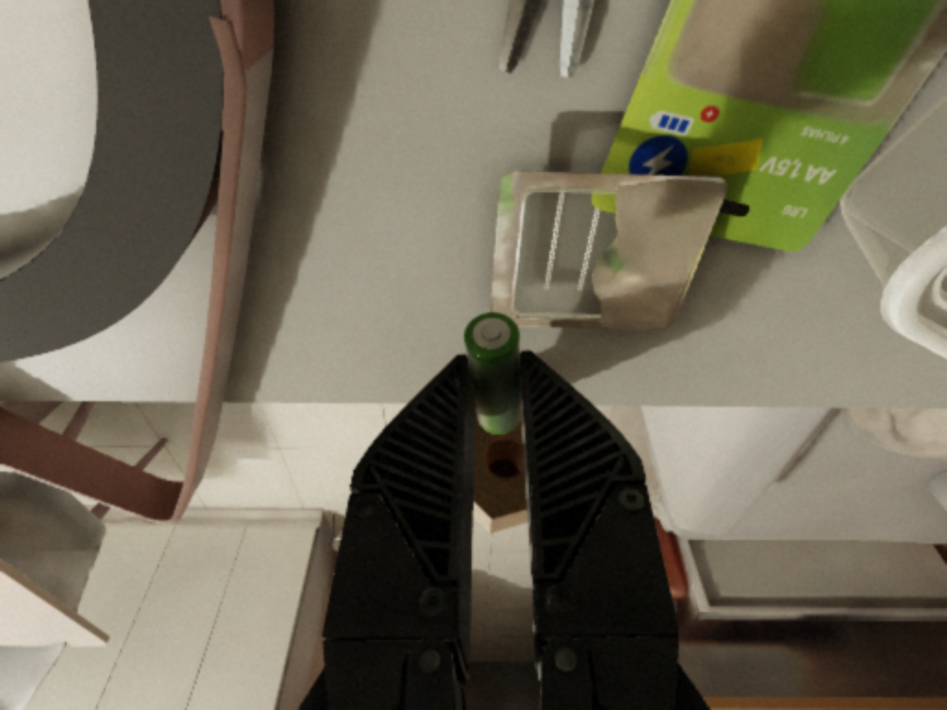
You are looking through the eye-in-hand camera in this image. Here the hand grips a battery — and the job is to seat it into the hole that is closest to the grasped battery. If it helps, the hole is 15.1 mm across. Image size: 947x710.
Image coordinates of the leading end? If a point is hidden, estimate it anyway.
(499, 416)
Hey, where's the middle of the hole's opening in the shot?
(505, 458)
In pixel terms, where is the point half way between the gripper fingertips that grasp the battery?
(496, 387)
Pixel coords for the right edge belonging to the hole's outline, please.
(525, 460)
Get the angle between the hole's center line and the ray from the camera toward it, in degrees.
15.5 degrees
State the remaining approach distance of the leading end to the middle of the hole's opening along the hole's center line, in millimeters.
Hard to tell from this far: about 21 to 43 mm. A closer look would settle it.
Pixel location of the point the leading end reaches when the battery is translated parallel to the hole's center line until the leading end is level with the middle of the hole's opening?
(496, 445)
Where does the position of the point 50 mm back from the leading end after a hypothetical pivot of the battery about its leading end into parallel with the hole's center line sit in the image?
(504, 346)
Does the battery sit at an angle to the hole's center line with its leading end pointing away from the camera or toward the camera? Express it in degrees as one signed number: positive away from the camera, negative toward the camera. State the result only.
-4.5
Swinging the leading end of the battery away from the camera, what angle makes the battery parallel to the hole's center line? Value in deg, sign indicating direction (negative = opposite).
4.5
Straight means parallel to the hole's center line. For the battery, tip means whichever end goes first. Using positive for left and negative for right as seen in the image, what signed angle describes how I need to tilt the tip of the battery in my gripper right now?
4.4°
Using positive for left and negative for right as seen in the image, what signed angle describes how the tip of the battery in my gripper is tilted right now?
-4.4°
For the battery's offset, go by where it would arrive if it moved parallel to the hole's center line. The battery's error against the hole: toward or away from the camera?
Away
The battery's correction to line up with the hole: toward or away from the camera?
Toward
